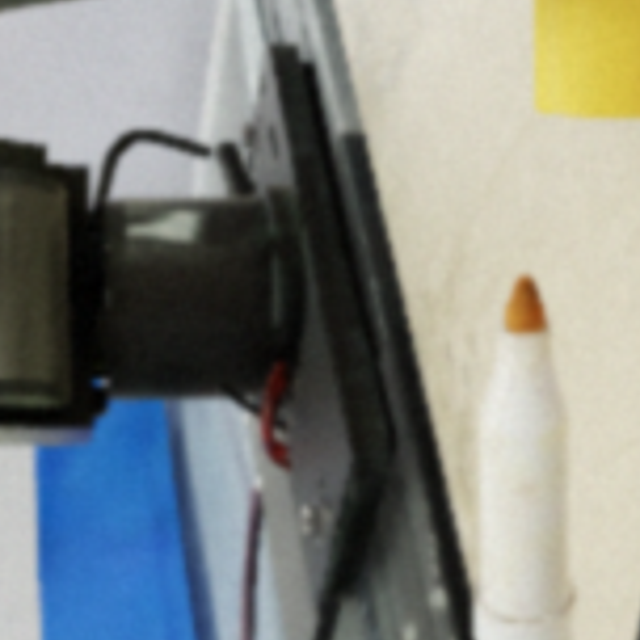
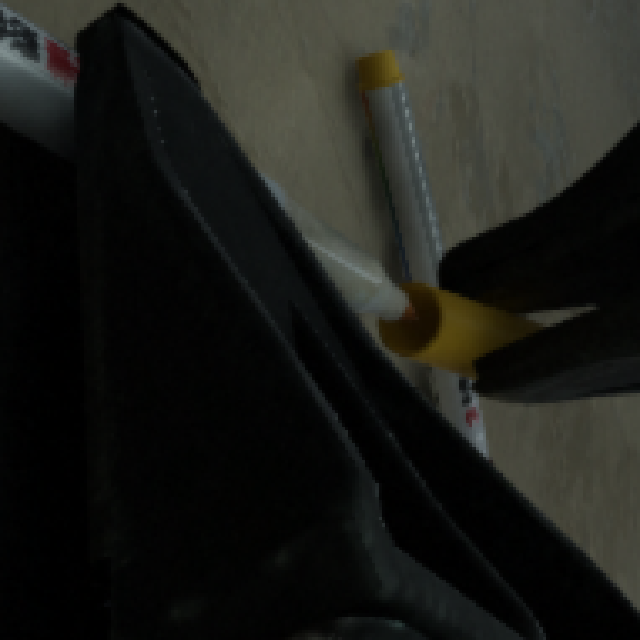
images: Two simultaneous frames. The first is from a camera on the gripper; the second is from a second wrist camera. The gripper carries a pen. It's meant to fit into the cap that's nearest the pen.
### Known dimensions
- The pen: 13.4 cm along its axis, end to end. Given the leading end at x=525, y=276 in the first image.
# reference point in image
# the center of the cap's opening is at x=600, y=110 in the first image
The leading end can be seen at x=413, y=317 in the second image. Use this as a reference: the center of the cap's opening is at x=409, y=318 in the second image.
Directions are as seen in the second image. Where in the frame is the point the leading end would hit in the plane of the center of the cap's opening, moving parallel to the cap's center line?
x=458, y=332
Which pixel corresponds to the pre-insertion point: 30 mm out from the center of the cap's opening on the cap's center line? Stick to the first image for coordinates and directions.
x=593, y=440
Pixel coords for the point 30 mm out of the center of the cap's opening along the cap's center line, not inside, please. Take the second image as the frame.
x=295, y=281
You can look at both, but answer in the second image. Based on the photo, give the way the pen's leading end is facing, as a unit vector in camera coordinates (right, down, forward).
[0.67, 0.40, 0.62]
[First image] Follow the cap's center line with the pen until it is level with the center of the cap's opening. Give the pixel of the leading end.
x=525, y=117
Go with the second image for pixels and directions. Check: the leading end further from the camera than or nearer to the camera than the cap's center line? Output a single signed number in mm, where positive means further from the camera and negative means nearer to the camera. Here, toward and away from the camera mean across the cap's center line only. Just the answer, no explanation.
-8.2
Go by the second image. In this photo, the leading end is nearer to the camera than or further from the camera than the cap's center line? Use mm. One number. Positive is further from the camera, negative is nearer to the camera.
-8.2
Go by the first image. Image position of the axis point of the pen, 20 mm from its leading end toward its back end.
x=525, y=474
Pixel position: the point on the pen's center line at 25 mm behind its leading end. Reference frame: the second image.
x=300, y=248
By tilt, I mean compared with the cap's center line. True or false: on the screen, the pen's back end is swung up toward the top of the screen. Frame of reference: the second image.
True
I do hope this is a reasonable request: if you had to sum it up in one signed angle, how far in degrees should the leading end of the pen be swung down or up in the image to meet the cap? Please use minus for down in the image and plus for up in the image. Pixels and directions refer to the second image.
+8°
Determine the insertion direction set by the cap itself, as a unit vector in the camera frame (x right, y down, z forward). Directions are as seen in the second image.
[0.63, 0.23, 0.74]
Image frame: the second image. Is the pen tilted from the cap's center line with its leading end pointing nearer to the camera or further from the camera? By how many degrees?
8 degrees nearer
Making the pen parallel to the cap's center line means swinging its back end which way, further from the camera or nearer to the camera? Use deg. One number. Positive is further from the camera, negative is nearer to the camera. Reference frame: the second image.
-8
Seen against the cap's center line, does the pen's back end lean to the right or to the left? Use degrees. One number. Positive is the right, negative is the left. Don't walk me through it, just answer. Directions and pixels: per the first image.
0
